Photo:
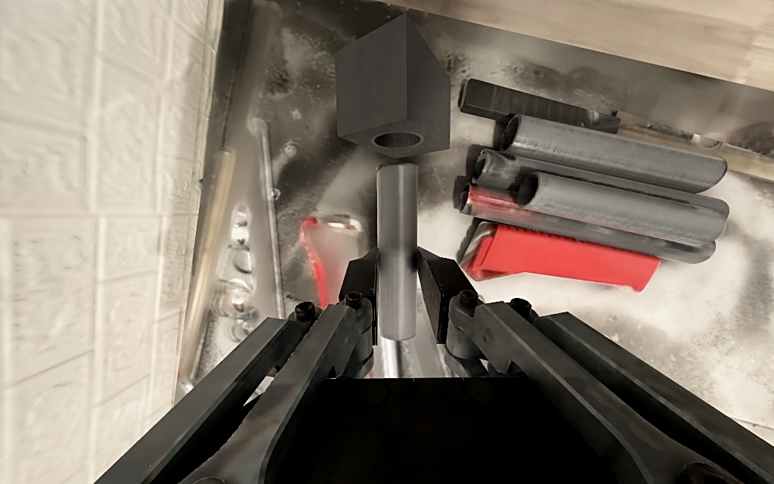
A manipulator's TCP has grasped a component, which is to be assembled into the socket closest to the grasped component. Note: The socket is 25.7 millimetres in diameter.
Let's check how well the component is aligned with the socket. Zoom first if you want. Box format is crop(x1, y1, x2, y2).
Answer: crop(260, 90, 490, 320)
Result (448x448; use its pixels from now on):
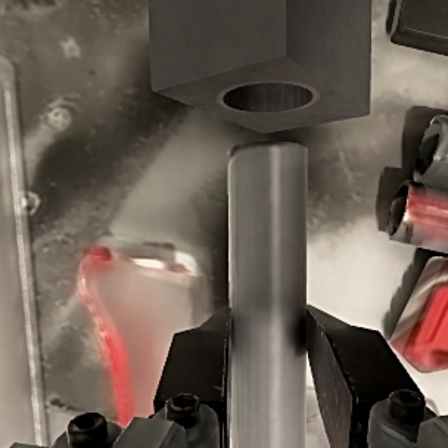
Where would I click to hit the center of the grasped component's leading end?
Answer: [267, 151]
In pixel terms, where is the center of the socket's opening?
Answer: [267, 99]
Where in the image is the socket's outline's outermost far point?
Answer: [267, 112]
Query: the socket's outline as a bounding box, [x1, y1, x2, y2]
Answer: [222, 82, 313, 112]
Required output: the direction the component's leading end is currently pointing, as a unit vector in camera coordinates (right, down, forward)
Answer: [-0.01, -1.00, -0.09]
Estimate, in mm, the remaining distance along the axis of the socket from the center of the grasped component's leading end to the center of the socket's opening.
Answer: 15.7 mm
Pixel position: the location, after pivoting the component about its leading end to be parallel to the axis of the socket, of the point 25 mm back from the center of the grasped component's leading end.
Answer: [268, 242]
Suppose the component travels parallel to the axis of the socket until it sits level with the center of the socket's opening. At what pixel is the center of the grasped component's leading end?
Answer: [266, 91]
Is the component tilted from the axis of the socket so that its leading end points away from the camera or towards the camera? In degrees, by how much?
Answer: 1 deg away
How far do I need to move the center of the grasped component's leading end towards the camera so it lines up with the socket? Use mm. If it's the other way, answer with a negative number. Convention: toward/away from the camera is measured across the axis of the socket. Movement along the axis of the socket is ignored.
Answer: -6.2
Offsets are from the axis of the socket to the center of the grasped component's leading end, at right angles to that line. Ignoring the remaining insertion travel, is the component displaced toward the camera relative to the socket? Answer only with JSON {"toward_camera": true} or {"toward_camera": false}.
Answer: {"toward_camera": true}
